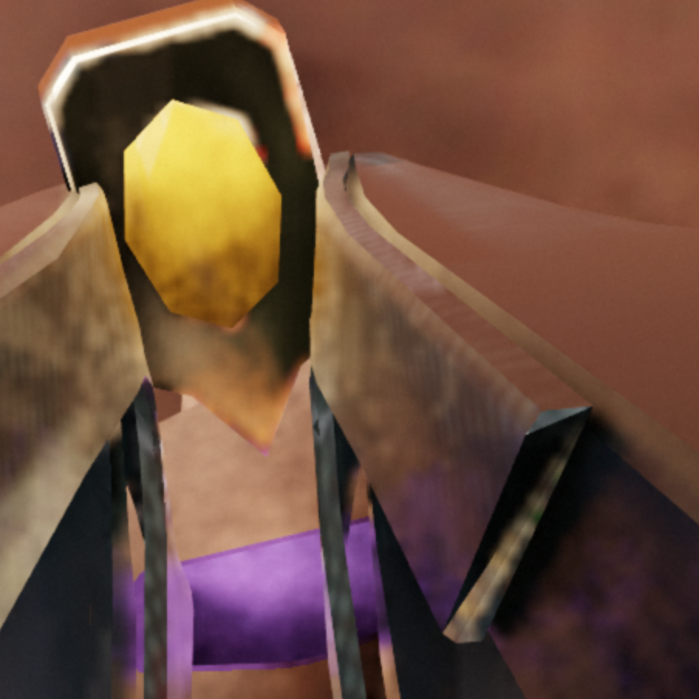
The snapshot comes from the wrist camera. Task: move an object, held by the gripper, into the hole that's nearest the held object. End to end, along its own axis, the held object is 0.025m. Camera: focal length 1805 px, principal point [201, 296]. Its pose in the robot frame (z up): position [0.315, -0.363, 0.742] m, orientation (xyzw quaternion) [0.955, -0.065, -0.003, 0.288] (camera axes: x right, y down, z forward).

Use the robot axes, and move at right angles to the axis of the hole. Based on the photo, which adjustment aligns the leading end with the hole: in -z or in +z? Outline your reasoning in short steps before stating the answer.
Move right ≈ -0.7 mm, along [0.98, 0.15, -0.15]
Move away from the camera ≈ -3.4 mm, along [-0.15, -0.02, -0.99]
z: -0.7 × -0.15 + -3.4 × -0.99 = 3.5 mm
=> +z
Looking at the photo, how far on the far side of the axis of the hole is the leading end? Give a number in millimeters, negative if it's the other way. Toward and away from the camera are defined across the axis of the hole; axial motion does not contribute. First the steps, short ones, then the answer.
Leading end at [262, 446], hole at [301, 596]
Gap along the axis ≈ 8.0 mm
Pushed straight in, it lands at [300, 553]
Its miss has a component of 41.1 px away from the camera
Scale that way ≈ 12.15 px/mm
Offset = 41.1 / 12.15 = 3.4 mm
=> 3.4
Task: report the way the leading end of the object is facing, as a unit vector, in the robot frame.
[0.10, -0.99, 0.07]
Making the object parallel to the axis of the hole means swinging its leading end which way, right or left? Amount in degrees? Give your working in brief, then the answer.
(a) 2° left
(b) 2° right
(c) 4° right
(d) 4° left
Leading end at [262, 446]
20 mm back along its center line: [177, 115]
If it were straight, that would be at [153, 133]
The difference has a component of 28.7 px right
At about 20.72 px/mm, that's 28.7 / 20.72 = 1.4 mm
Its rear end leans asin(1.4 / 20) = 4° that way, so its leading end points left
=> c
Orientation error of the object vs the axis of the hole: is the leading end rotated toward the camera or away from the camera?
Toward
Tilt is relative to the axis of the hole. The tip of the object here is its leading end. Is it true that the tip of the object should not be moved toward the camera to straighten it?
Yes
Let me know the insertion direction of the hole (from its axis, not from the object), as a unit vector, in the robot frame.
[0.16, -0.99, 0.00]
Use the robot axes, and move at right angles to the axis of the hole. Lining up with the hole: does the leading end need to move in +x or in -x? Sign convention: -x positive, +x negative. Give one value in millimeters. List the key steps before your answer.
Move right ≈ -0.7 mm, along [0.98, 0.15, -0.15]
Move away from the camera ≈ -3.4 mm, along [-0.15, -0.02, -0.99]
x: -0.7 × 0.98 + -3.4 × -0.15 = -0.2 mm
=> 0.2
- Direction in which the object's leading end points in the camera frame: [0.22, 0.84, 0.49]
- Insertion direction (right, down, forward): [0.28, 0.80, 0.54]
